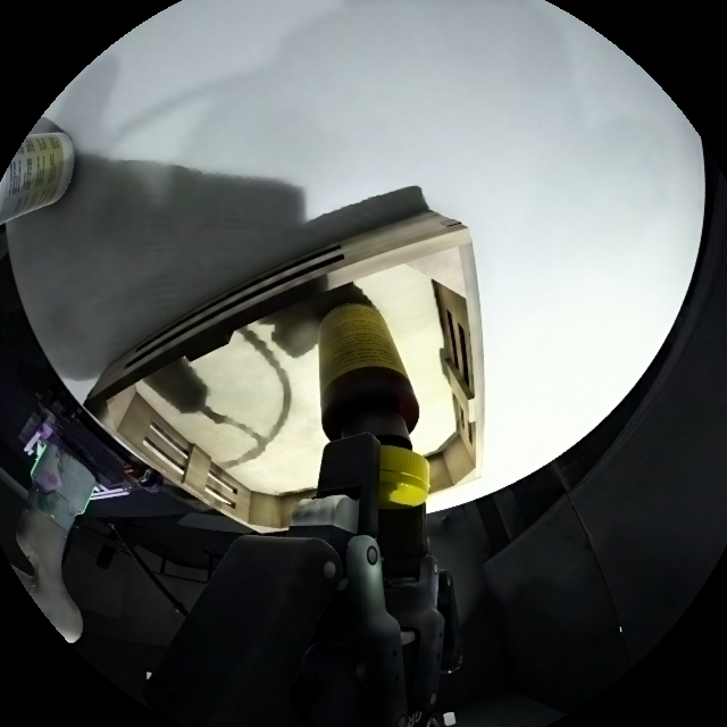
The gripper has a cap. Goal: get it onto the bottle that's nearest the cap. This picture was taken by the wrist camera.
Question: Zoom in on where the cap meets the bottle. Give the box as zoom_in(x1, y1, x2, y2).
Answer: zoom_in(300, 400, 450, 550)
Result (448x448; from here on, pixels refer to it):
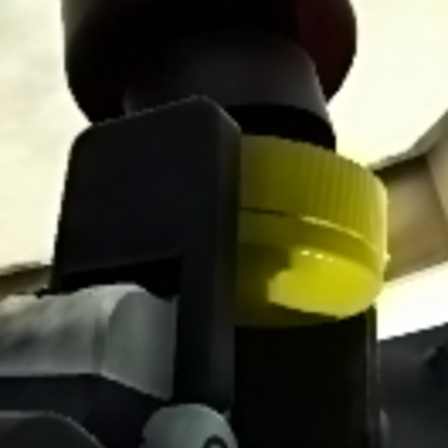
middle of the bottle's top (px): (236, 166)
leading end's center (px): (246, 197)
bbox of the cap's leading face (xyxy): [108, 132, 387, 246]
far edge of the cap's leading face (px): (259, 246)
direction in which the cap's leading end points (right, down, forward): [0.12, -0.71, 0.69]
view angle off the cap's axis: 66 deg
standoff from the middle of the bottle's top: 9.0 mm
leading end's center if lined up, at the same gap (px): (247, 215)
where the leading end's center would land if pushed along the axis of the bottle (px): (235, 147)

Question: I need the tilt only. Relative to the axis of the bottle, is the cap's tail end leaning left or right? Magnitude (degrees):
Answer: left, 16 deg

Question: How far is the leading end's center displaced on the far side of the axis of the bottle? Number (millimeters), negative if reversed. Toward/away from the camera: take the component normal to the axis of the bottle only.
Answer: -5.3

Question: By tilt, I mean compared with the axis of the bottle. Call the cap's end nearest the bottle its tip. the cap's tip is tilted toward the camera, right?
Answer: yes

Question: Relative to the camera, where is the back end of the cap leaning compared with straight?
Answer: Away from the camera
